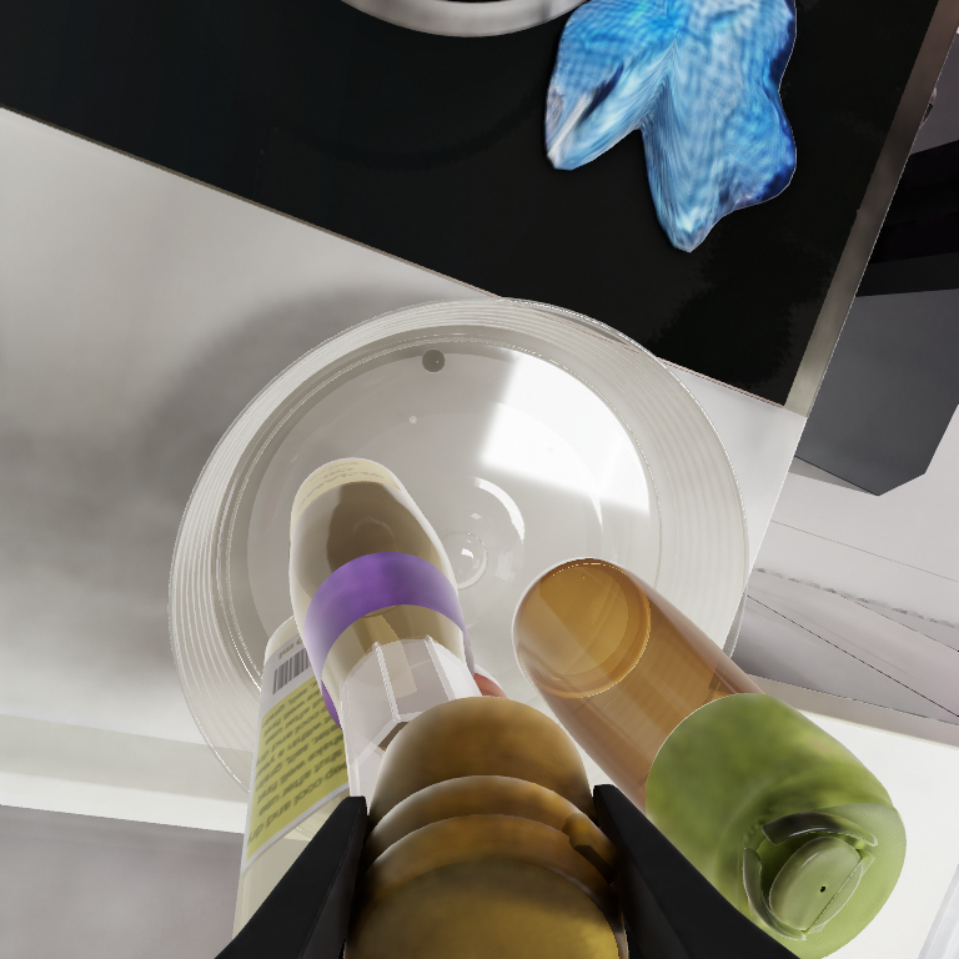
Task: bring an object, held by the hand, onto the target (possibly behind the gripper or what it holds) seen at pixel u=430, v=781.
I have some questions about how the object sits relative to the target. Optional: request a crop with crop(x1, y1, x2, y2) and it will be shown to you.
crop(250, 439, 770, 959)
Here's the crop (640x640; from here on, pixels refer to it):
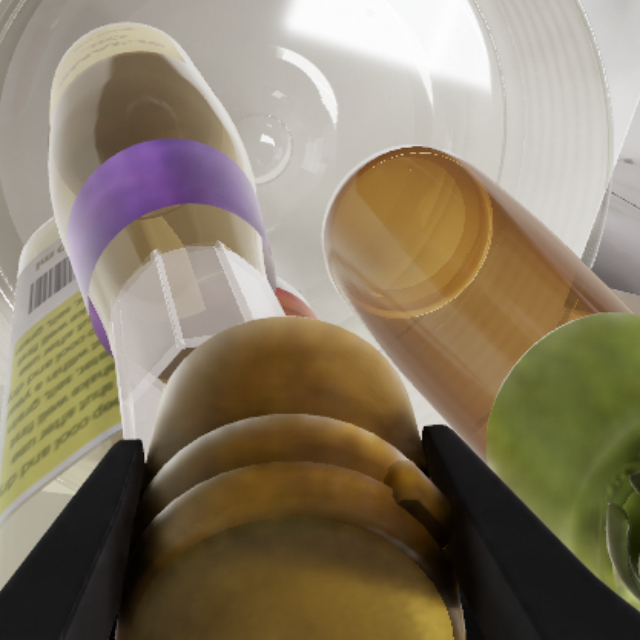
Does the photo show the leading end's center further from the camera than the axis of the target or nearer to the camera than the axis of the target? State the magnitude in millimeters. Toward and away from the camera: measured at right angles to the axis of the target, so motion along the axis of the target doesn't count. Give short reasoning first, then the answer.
Leading end at (284, 430), target at (222, 421)
Gap along the axis ≈ 7.4 mm
Pushed straight on, it lands at (271, 397)
Its miss has a component of 3.0 px nearer to the camera
Scale that way ≈ 6.27 px/mm
Offset = 3.0 / 6.27 = 0.5 mm
Answer: 0.5 mm nearer
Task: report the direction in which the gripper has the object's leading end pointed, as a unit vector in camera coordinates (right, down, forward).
[-0.02, -0.22, 0.98]
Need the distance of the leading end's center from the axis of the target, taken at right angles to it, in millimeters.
7.5
